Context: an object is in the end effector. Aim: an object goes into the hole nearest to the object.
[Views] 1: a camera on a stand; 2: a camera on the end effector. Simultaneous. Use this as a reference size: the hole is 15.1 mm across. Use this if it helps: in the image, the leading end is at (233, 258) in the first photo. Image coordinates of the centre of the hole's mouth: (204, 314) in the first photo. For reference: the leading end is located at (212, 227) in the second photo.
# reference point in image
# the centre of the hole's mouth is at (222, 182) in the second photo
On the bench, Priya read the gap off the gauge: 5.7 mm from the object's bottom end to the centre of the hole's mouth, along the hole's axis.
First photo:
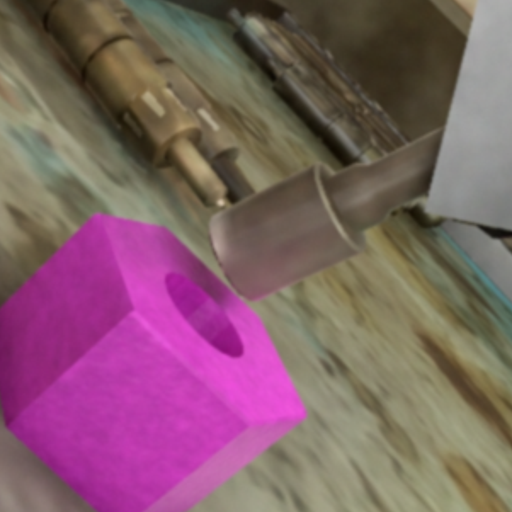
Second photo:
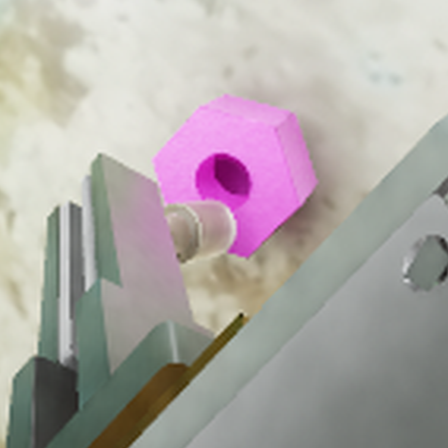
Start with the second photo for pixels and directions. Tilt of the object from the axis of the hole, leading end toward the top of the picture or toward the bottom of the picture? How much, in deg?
down, 10.6 deg
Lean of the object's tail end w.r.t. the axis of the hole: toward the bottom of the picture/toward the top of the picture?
up
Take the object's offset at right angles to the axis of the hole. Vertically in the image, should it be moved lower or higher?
Higher
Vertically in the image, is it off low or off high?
Low
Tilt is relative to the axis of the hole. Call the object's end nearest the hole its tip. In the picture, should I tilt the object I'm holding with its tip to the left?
Yes
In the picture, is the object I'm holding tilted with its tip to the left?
No
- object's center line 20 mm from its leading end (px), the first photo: (361, 196)
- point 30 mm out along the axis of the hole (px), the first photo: (374, 163)
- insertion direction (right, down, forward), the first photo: [-0.66, 0.64, 0.40]
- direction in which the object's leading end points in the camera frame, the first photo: [-0.77, 0.40, 0.49]
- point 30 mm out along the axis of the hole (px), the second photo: (182, 214)
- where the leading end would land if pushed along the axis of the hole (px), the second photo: (218, 220)
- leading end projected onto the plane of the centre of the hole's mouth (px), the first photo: (204, 284)
